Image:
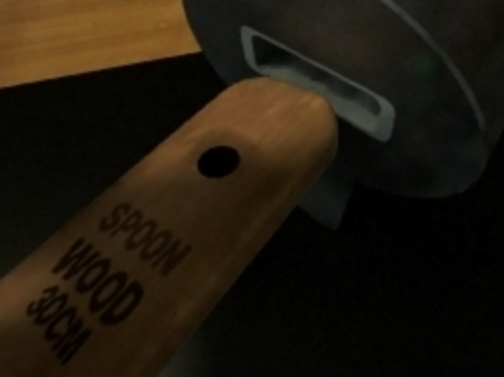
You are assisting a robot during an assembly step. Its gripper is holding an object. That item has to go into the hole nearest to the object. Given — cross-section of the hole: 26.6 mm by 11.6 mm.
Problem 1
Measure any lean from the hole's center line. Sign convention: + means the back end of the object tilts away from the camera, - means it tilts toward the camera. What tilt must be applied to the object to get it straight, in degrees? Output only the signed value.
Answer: +13.9
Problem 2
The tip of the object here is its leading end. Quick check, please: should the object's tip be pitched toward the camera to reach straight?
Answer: Yes
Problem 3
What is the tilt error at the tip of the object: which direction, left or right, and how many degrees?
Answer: Right, 6.2°
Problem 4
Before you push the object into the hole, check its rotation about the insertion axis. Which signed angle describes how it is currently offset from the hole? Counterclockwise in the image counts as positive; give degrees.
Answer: +12.0°
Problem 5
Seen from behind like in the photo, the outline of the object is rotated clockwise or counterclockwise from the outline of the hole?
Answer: counterclockwise
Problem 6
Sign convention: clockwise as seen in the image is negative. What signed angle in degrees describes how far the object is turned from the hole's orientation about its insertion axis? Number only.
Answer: 12.0
